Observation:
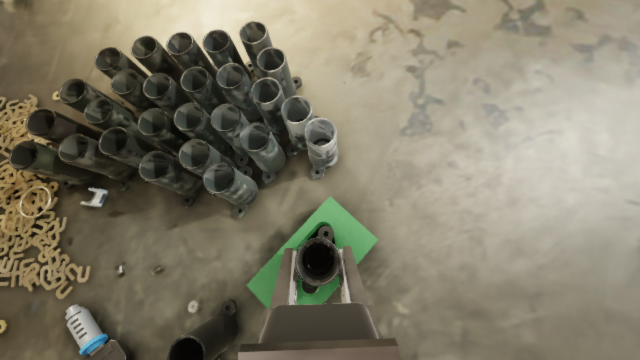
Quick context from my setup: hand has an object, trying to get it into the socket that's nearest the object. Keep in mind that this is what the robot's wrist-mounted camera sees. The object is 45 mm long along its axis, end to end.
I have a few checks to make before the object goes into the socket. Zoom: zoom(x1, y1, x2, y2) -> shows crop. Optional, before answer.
zoom(240, 210, 370, 340)
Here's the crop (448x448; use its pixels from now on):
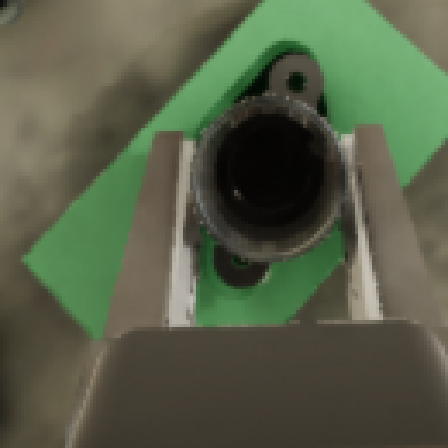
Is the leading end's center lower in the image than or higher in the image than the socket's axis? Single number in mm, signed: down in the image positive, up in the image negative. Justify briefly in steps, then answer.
Leading end at x=269, y=166, socket at x=262, y=165
Gap along the axis ≈ 1.7 mm
Pushed straight in, it lands at x=270, y=166
Its miss has a component of 0.4 px down in the image
Scale that way ≈ 5.65 px/mm
Offset = 0.4 / 5.65 = 0.1 mm
Answer: +0.1
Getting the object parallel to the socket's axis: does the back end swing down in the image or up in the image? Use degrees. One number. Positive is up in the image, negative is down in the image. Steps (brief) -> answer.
Leading end at x=269, y=166
30 mm back along its center line: x=269, y=173
If it were straight, that would be at x=256, y=177
The difference has a component of 4.7 px up in the image
At about 7.01 px/mm, that's 4.7 / 7.01 = 0.7 mm
Its back end leans asin(0.7 / 30) = 1° that way, so its leading end points down in the image
Answer: -1
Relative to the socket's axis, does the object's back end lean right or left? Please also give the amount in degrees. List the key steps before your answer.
Leading end at x=269, y=166
30 mm back along its center line: x=269, y=173
If it were straight, that would be at x=256, y=177
The difference has a component of 12.3 px right
At about 6.67 px/mm, that's 12.3 / 6.67 = 1.8 mm
Its back end leans asin(1.8 / 30) = 3° that way, so its leading end points left
Answer: 3° right
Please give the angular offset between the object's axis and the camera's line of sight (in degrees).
2
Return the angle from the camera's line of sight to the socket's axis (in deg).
5
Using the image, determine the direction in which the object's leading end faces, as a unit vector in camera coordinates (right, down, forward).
[0.00, 0.27, 0.96]
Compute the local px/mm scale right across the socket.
5.4
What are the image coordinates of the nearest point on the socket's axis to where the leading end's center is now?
x=261, y=166
